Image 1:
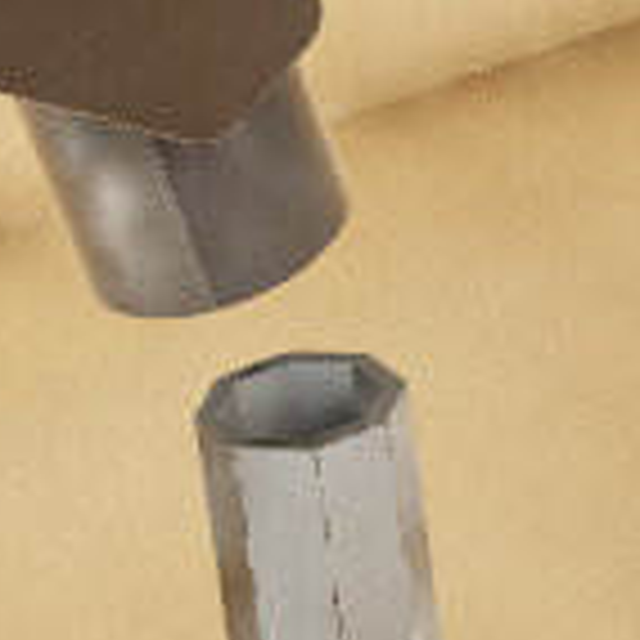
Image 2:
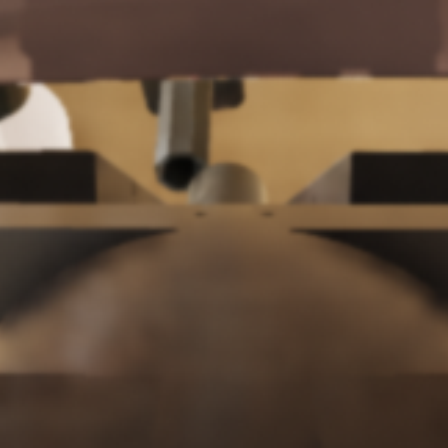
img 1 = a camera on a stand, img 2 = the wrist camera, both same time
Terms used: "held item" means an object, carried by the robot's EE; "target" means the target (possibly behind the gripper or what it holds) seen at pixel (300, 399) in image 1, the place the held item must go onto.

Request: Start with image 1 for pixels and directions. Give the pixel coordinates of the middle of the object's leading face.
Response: (216,233)

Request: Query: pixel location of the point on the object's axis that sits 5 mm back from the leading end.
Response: (190,167)

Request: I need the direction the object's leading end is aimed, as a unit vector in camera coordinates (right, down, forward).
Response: [0.31, 0.78, 0.55]

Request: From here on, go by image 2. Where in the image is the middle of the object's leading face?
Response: (227,196)

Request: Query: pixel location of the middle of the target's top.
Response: (182,172)

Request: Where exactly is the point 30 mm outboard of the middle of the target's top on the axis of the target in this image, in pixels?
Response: (177,276)

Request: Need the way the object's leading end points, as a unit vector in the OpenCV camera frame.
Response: [-0.02, -0.56, 0.83]

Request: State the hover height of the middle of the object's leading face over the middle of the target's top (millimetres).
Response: 7.2

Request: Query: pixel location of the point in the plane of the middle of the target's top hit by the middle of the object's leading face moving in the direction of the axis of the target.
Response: (226,173)

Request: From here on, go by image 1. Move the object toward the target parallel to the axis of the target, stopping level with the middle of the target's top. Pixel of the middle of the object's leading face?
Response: (231,337)

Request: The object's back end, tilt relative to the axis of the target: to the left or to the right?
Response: left

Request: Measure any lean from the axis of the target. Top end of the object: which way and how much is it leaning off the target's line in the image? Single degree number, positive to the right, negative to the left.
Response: -11°

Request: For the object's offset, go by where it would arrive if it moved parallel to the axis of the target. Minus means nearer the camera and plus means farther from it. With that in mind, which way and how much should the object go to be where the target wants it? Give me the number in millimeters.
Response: -9.3 mm

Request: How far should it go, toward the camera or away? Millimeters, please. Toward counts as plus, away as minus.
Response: +9.3 mm

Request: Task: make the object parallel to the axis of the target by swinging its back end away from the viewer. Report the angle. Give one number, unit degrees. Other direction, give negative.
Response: 5

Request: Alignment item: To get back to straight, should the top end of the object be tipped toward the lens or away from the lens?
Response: The top end should be tipped 5° away from the lens.

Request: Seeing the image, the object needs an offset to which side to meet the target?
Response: The right

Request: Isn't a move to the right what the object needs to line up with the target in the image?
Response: Yes
